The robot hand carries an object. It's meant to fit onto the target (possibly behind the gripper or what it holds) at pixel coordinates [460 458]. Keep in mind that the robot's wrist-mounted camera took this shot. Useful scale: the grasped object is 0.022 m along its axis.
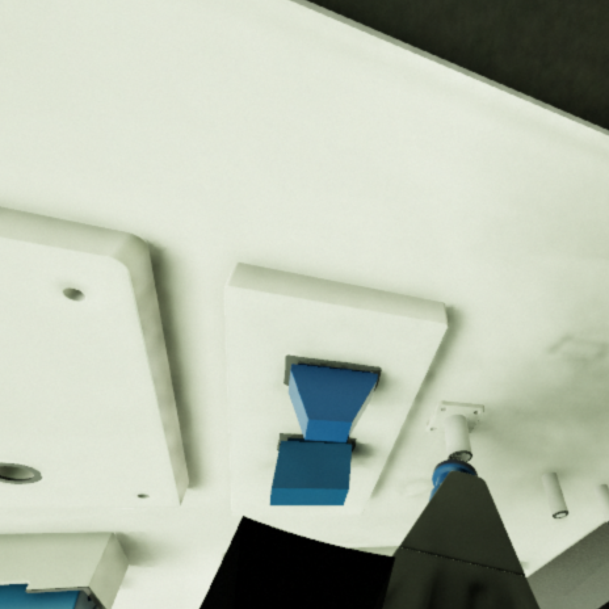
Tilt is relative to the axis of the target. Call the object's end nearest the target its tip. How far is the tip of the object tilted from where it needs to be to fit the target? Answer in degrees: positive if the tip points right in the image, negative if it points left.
+12.5°

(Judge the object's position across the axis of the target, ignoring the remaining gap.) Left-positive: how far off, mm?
2 mm

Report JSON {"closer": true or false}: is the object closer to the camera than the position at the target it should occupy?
{"closer": true}

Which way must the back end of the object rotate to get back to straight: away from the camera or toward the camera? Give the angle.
Away from the camera, 18.6°

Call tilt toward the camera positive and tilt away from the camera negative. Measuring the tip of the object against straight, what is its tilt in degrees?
-18.6°
